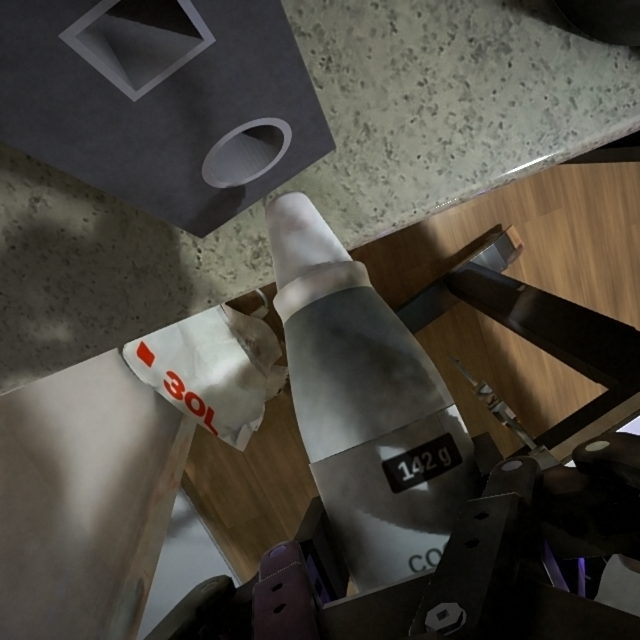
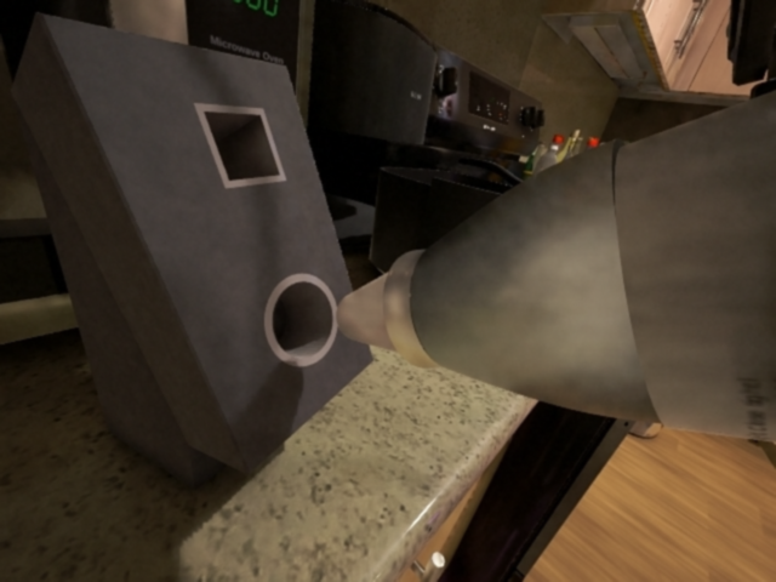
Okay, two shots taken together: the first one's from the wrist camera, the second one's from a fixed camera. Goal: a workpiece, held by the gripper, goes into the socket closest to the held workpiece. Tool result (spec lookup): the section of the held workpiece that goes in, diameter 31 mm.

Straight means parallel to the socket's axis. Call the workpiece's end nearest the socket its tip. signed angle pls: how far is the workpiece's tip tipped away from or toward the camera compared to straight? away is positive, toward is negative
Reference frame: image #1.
+7°

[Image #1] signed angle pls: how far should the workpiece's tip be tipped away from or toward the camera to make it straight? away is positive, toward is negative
-7°

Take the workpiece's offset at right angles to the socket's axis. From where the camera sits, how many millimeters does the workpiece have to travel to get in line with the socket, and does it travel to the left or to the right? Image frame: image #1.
2.9 mm, to the left

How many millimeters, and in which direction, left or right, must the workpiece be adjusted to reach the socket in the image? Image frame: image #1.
2.9 mm, left

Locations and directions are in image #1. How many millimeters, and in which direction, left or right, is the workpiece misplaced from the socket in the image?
2.9 mm, right

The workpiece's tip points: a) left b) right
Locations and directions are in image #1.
b

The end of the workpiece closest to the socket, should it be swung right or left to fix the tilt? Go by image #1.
It should be swung left.

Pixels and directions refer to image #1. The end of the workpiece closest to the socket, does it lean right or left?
It leans right.
